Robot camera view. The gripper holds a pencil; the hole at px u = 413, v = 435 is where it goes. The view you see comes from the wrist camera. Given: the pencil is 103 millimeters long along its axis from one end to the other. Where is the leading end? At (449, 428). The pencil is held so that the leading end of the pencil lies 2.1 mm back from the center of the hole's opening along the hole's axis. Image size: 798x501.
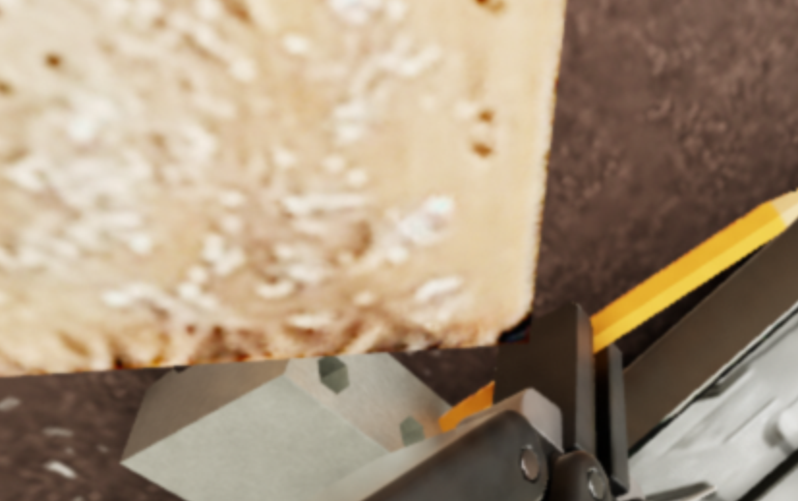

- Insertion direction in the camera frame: [-0.84, 0.43, 0.33]
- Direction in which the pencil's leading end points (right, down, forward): [-0.82, 0.55, 0.17]
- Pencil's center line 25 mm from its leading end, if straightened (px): (537, 388)
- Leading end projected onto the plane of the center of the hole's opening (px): (442, 431)
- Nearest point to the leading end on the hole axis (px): (420, 431)
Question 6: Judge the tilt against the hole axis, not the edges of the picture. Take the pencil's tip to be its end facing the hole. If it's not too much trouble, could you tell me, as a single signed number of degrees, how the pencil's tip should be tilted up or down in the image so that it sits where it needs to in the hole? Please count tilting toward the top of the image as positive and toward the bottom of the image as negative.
+8.0°
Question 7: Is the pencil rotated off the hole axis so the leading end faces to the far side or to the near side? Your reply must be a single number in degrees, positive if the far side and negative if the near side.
-8.5
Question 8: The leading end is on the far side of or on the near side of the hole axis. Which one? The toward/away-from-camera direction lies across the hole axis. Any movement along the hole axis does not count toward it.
Far side
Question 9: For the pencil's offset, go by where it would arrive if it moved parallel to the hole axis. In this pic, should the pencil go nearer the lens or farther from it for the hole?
Nearer
